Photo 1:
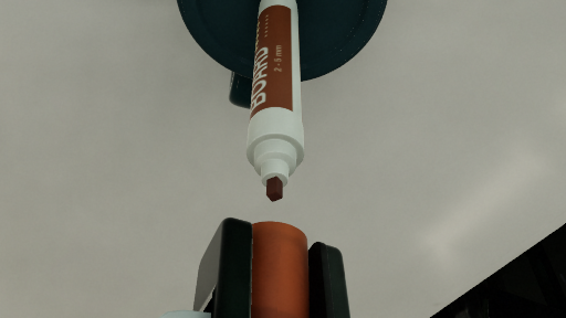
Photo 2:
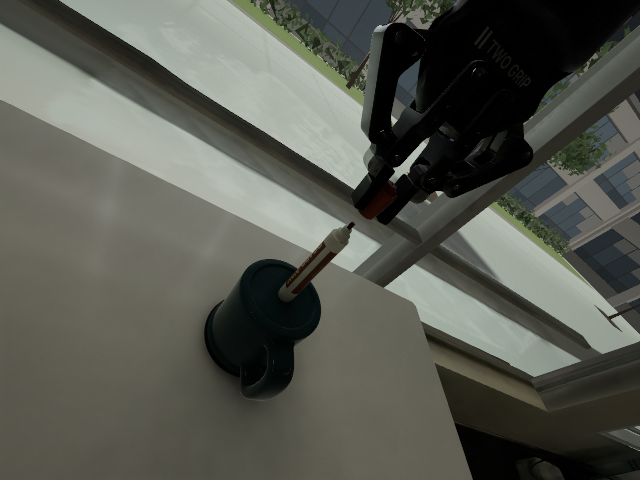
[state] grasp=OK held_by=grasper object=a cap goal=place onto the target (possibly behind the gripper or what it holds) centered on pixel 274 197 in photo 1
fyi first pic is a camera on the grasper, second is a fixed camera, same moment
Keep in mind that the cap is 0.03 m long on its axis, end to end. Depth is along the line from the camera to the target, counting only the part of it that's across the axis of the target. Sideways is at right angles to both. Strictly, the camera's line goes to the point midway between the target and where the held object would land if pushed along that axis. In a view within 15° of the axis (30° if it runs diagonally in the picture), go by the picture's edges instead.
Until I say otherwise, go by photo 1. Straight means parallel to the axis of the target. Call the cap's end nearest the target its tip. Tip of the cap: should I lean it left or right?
Left.
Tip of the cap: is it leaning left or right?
Right.
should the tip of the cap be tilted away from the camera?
yes
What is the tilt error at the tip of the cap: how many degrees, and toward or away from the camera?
5° toward the camera
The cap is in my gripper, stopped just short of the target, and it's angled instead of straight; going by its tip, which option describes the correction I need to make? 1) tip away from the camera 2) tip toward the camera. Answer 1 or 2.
1
